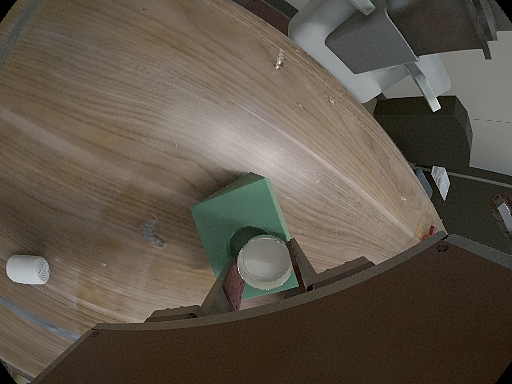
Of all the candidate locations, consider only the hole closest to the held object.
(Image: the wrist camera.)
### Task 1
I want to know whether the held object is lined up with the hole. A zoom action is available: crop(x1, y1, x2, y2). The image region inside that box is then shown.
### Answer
crop(220, 190, 350, 320)
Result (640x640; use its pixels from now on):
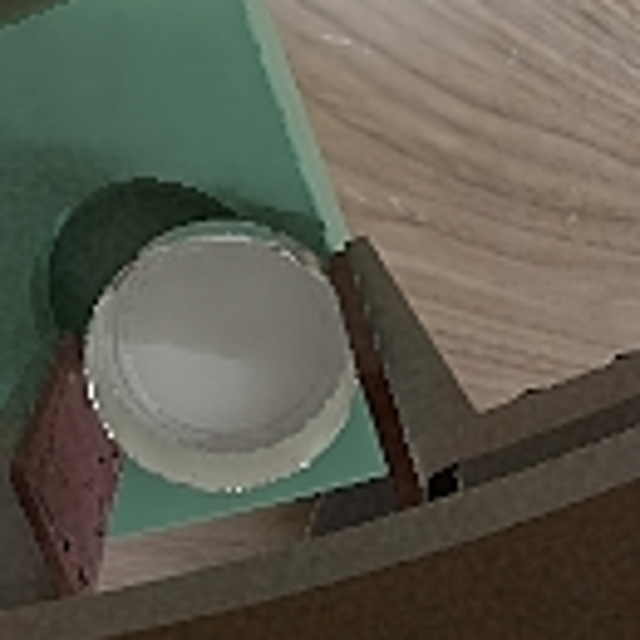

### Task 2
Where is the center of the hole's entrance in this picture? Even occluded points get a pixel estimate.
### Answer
(151, 305)

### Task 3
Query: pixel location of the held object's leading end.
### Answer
(225, 339)

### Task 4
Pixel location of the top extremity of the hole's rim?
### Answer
(151, 179)

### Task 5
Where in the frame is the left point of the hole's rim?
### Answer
(30, 295)

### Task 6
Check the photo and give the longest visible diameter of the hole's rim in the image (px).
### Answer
256 px

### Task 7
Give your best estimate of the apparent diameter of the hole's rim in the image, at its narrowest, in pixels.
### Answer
236 px

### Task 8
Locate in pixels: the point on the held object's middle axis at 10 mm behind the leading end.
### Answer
(221, 360)

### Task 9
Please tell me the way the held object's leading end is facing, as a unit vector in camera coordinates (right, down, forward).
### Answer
[0.09, 0.02, 1.00]

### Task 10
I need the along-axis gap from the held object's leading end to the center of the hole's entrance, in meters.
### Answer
0.0051 m

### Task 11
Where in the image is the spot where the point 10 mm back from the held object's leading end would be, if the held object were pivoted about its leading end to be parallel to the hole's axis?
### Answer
(212, 361)

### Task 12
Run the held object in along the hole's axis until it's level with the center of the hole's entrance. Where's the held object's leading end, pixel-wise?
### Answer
(230, 329)

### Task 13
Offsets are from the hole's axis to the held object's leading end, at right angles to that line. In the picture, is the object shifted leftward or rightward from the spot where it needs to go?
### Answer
It's shifted rightward.

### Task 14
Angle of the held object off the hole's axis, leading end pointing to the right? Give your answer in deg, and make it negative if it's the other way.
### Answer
-8

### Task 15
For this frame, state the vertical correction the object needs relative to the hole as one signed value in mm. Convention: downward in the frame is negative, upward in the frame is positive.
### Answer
+3.3 mm

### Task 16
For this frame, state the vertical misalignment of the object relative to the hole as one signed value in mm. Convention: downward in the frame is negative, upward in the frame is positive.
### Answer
-3.3 mm
